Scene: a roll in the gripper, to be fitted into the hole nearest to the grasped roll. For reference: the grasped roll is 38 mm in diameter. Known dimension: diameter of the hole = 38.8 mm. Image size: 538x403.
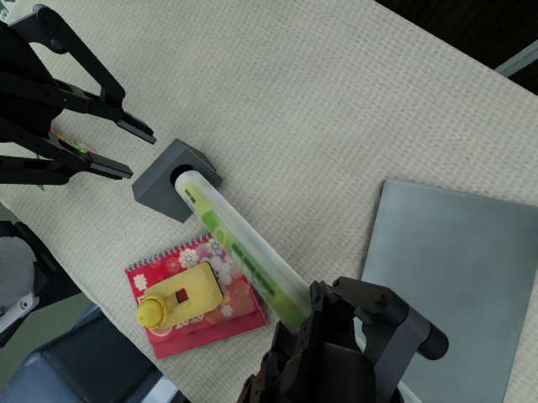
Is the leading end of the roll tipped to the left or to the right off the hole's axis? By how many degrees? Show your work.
Leading end at [188, 182]
50 mm back along its center line: [207, 204]
If it were straight, that would be at [201, 200]
The difference has a component of 6.0 px to the right
At about 0.85 px/mm, that's 6.0 / 0.85 = 7.1 mm
Its tail end leans asin(7.1 / 50) = 8° that way, so its leading end points to the left
=> left, 8°
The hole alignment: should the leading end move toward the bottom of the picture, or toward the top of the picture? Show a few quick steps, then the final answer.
Leading end at [188, 182], hole at [185, 178]
Gap along the axis ≈ 4.3 mm
Pushed straight in, it lands at [187, 180]
Its miss has a component of 3.1 px toward the bottom of the picture
Scale that way ≈ 0.67 px/mm
Offset = 3.1 / 0.67 = 4.6 mm
=> up
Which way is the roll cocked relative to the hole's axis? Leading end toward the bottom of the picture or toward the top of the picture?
up
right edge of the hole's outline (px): [199, 174]
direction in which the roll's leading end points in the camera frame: [-0.67, -0.59, 0.46]
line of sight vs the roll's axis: 43°
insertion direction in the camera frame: [-0.57, -0.49, 0.66]
